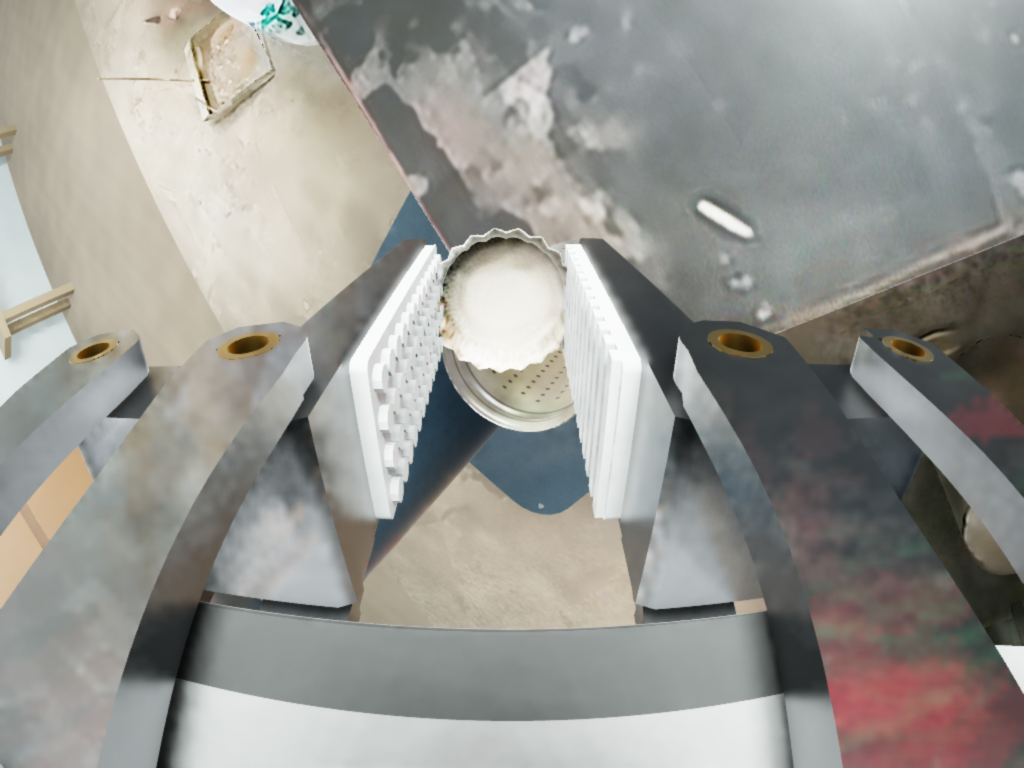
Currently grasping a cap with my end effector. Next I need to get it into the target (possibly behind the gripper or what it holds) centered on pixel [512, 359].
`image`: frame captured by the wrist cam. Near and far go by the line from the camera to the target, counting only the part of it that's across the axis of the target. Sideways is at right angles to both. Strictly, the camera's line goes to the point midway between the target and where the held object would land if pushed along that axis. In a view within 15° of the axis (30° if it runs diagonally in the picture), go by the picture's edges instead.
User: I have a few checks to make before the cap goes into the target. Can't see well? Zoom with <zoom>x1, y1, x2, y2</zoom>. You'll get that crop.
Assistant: <zoom>310, 60, 840, 590</zoom>
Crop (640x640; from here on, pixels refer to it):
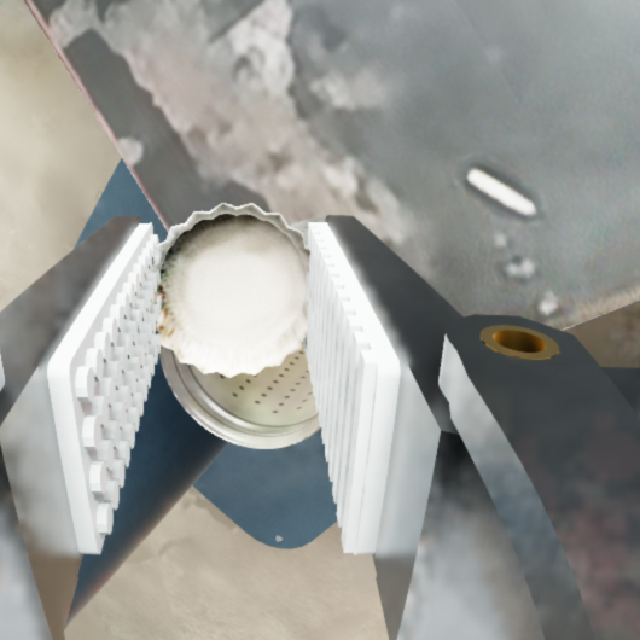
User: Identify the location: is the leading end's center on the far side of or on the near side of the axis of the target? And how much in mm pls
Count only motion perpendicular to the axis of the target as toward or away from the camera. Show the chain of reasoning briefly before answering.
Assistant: Leading end at [233, 282], target at [244, 361]
Gap along the axis ≈ 7.7 mm
Pushed straight in, it lands at [251, 270]
Its miss has a component of 62.6 px to the near side
Scale that way ≈ 4.72 px/mm
Offset = 62.6 / 4.72 = 13.3 mm
So: 13.3 mm to the near side
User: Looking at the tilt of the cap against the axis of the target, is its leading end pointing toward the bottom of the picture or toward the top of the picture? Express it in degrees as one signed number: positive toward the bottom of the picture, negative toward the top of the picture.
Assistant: -18
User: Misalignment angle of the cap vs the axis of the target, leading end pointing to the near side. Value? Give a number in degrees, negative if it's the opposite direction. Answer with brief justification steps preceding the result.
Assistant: Leading end at [233, 282]
10 mm back along its center line: [232, 304]
If it were straight, that would be at [205, 300]
The difference has a component of 15.3 px to the near side
At about 5.58 px/mm, that's 15.3 / 5.58 = 2.7 mm
Its tail end leans asin(2.7 / 10) = 16° that way, so its leading end points to the far side
So: -16
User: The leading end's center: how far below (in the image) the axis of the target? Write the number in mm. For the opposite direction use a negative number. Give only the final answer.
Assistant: -12.1
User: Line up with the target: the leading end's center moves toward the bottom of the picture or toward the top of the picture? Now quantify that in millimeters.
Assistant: 12.1 mm down
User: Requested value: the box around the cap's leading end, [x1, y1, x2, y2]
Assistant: [157, 208, 309, 352]
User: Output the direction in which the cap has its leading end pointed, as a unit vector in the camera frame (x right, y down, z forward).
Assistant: [0.00, -0.49, 0.87]
